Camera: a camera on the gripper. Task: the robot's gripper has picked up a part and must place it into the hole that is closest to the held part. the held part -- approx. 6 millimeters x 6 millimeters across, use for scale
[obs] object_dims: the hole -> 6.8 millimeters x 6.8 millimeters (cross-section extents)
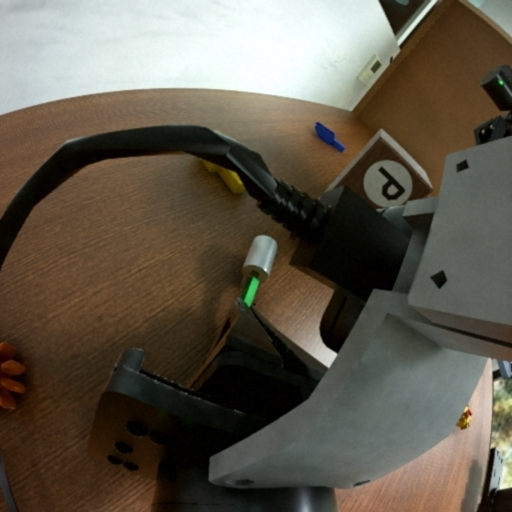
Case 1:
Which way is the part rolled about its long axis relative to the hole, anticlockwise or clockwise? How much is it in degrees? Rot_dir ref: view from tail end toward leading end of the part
Hard to tell from this view: probably between 52° clockwise and 11° clockwise. I'd look again from closer, or from another side.
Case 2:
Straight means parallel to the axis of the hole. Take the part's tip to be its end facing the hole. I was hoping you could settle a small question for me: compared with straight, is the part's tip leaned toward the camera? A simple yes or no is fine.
Yes
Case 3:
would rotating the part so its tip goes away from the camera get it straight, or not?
yes
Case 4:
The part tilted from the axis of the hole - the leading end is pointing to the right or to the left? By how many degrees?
Right, 2°
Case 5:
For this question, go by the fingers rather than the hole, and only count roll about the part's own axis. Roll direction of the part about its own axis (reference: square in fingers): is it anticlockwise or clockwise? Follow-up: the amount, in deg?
Can't tell exactly from this view: somewhere between 32° clockwise and 10° anticlockwise. I'd look again from closer, or from another side.
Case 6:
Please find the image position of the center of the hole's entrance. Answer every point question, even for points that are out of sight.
x=255, y=274
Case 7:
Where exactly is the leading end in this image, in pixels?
x=254, y=277
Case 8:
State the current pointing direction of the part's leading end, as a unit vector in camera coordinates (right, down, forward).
[0.29, -0.74, 0.61]
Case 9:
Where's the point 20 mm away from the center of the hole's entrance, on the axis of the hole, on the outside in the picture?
x=246, y=298
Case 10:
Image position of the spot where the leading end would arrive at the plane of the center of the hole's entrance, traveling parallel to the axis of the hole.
x=254, y=277
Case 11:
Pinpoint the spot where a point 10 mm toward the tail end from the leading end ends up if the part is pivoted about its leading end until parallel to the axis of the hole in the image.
x=250, y=289
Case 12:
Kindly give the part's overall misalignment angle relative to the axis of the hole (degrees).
5°
